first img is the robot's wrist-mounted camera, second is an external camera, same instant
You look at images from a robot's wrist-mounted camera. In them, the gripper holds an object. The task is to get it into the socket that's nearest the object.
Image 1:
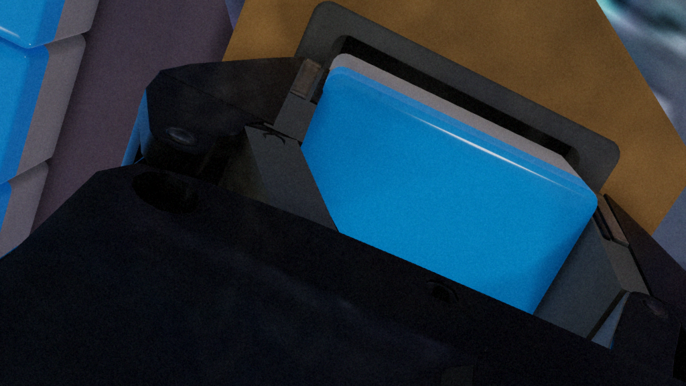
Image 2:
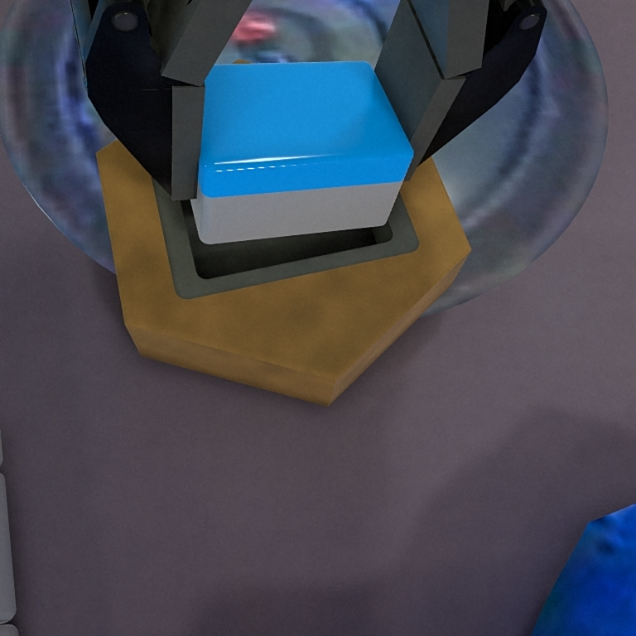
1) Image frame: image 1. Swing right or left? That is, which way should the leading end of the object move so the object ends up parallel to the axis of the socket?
Right
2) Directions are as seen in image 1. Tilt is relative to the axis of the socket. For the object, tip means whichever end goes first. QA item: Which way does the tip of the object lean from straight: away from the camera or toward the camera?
The tip leans 5° away from the camera.
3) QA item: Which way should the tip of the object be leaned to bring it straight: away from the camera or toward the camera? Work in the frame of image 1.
The tip should be leaned 5° toward the camera.
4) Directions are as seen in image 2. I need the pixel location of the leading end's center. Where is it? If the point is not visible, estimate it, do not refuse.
(281, 186)
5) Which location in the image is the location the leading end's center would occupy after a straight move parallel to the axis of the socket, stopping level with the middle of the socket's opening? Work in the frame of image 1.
(417, 174)
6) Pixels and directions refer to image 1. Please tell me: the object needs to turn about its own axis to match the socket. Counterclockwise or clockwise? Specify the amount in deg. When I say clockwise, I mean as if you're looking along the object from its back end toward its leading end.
0°
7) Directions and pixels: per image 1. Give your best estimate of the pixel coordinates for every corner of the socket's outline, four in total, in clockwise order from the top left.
(339, 30), (585, 153), (489, 309), (265, 195)
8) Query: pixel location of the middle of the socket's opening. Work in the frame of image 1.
(417, 175)
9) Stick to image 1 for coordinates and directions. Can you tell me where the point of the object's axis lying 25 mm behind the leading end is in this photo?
(421, 224)
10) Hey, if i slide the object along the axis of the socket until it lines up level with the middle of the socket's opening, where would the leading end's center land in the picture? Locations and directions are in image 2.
(281, 198)
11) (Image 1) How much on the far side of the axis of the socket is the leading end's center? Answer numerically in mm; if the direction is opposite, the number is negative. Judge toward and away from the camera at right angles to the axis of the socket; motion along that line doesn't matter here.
0
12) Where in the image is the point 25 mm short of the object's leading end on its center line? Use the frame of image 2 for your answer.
(295, 113)
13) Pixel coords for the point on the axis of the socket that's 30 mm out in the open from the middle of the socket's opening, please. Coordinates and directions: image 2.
(283, 126)
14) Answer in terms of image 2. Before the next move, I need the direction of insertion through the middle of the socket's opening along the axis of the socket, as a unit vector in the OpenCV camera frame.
[-0.07, 0.41, 0.91]
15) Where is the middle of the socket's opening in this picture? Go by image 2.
(281, 199)
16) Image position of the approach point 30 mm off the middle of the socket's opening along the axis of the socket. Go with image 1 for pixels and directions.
(396, 228)
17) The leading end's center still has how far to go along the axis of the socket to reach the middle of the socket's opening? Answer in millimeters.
6 mm
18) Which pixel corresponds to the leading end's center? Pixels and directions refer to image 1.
(414, 182)
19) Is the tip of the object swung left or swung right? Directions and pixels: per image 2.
It's swung left.
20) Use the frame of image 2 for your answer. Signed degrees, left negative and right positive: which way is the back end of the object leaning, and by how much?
+6°
